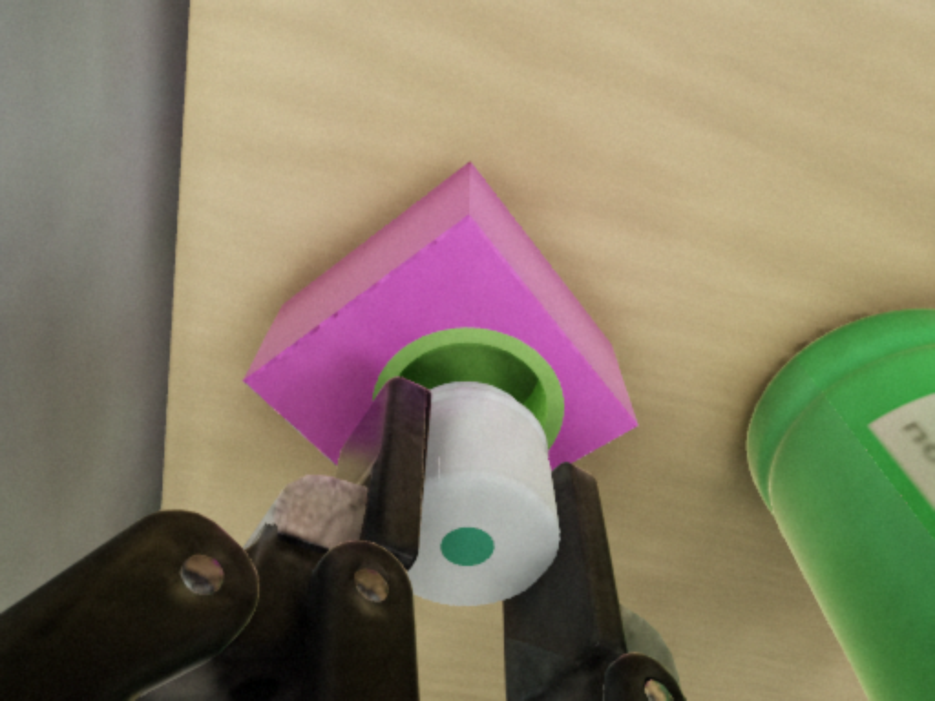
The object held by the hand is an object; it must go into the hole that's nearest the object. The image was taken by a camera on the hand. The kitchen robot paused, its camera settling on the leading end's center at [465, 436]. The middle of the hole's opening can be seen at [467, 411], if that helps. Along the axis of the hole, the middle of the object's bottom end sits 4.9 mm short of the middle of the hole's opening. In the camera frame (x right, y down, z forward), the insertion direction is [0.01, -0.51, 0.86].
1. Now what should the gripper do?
Move the object 2.3 mm towards the camera. Then guide it straight in.
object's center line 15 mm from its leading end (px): [466, 488]
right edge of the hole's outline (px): [547, 413]
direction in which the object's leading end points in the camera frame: [-0.02, -0.51, 0.86]
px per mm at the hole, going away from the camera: 4.1
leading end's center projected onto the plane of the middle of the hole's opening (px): [465, 421]
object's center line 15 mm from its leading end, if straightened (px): [464, 488]
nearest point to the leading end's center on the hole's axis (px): [467, 426]
